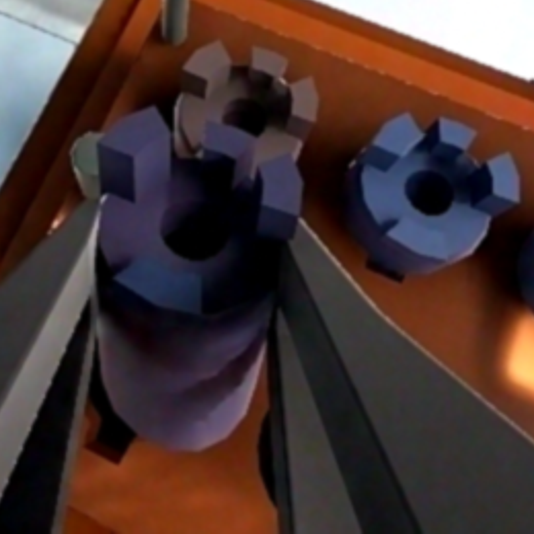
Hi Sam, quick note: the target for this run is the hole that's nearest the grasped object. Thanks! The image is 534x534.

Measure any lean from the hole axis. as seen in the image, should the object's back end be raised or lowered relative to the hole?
it should be lowered.

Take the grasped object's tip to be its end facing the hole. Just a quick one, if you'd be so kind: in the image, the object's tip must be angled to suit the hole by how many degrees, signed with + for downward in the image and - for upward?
-20°

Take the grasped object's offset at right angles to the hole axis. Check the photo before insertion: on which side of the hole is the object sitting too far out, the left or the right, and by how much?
The right, 9 mm

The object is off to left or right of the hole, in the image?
Right

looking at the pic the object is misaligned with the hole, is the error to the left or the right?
to the right
